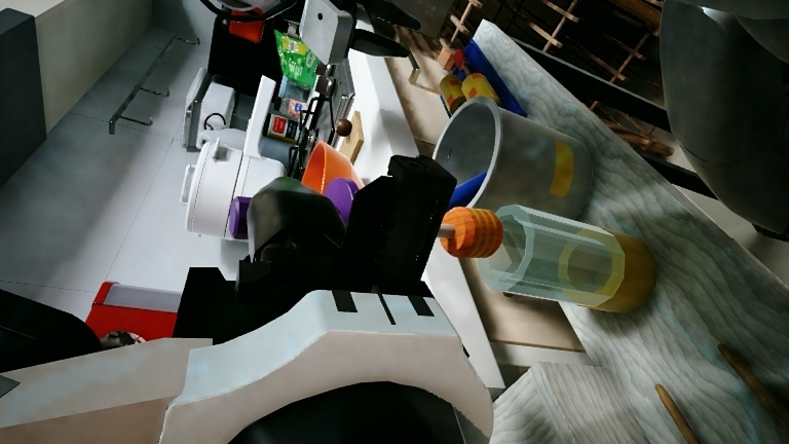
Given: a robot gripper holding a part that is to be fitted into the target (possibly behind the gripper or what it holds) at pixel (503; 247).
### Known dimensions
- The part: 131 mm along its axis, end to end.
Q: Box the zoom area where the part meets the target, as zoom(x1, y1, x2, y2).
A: zoom(400, 160, 570, 330)
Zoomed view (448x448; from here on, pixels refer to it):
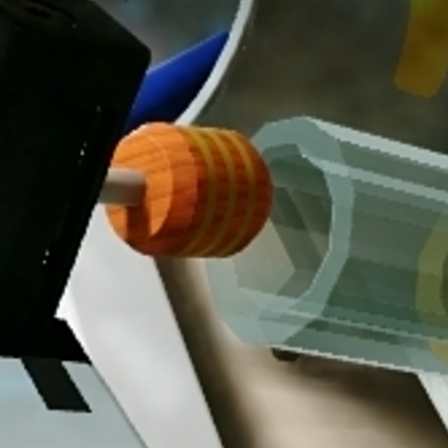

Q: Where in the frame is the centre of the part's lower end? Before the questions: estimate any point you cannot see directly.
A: (234, 194)

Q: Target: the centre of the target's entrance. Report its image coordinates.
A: (272, 229)

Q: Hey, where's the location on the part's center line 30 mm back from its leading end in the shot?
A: (119, 187)

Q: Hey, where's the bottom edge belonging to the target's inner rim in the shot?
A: (252, 314)

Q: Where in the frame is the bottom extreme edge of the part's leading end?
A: (227, 250)

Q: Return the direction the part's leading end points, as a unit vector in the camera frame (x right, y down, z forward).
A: [0.86, 0.06, 0.51]

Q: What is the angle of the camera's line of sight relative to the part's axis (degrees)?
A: 46°

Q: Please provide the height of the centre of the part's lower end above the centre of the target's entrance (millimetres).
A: 6.5 mm

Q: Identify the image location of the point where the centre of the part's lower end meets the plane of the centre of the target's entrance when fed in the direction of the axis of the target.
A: (260, 201)

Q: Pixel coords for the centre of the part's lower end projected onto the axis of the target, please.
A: (246, 223)

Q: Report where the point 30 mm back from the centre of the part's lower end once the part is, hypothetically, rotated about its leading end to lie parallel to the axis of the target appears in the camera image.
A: (108, 165)

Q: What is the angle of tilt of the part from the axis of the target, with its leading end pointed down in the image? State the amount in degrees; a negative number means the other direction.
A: -7

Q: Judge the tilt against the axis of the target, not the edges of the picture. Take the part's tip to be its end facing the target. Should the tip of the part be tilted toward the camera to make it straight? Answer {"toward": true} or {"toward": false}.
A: {"toward": true}

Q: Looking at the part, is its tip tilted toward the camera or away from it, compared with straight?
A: away

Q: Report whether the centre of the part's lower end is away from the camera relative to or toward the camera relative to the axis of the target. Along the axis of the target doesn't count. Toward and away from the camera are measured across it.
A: Away

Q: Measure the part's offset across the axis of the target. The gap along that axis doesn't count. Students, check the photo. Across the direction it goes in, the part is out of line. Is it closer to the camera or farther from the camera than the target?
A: Farther

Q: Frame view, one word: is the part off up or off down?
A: up

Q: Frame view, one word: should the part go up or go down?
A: down

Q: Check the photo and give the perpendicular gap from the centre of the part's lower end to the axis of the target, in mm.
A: 7.9 mm

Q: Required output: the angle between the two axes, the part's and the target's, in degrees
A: 12°
